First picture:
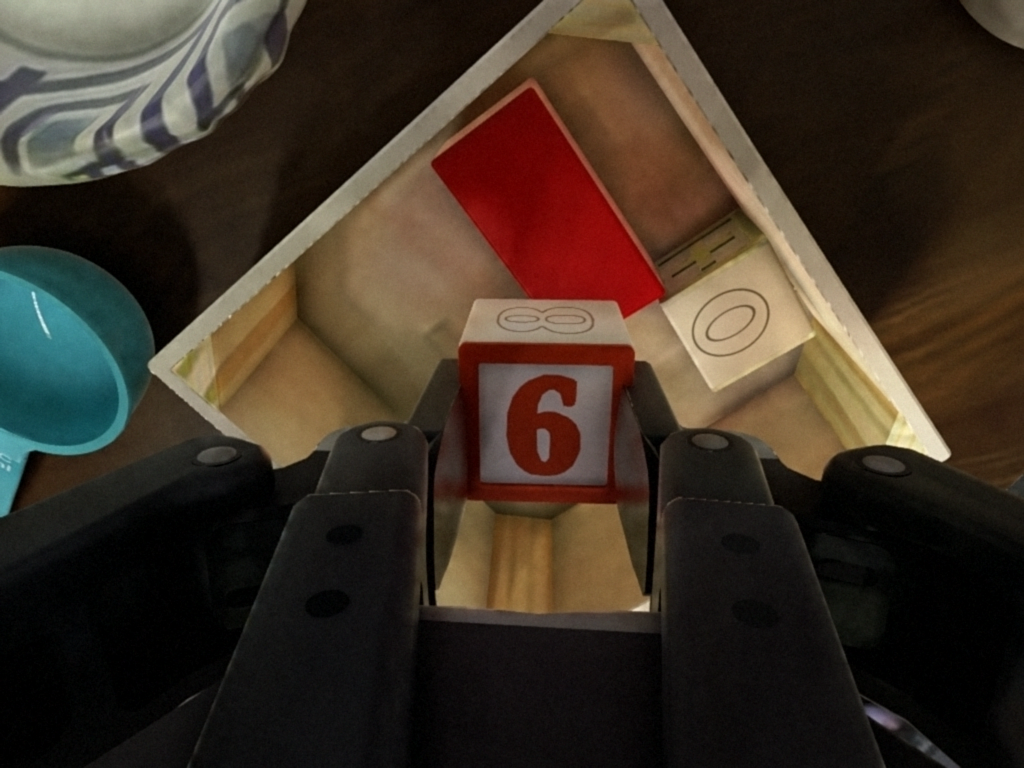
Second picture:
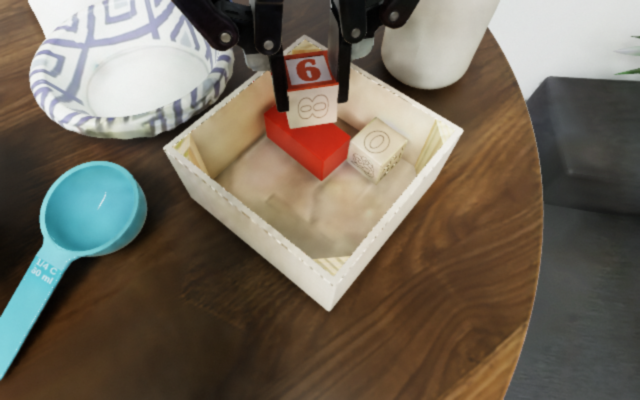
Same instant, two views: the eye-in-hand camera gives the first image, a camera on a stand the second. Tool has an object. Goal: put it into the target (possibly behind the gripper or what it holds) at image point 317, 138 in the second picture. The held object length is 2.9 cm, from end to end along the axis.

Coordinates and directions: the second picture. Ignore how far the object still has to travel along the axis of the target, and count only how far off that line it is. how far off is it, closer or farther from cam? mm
farther, 15 mm
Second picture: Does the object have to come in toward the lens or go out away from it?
in
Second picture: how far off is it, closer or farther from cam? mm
farther, 15 mm
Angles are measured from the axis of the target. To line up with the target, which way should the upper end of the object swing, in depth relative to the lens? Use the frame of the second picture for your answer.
Toward the lens
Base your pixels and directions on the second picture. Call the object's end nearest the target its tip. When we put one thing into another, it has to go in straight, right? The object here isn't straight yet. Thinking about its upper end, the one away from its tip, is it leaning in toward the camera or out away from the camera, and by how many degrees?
Out away from the camera, 7 degrees.
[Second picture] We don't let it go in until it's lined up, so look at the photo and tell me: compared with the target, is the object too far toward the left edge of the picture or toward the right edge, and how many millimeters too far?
Toward the left edge, 5 mm
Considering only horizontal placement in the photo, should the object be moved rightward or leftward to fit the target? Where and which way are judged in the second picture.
It should be moved rightward.
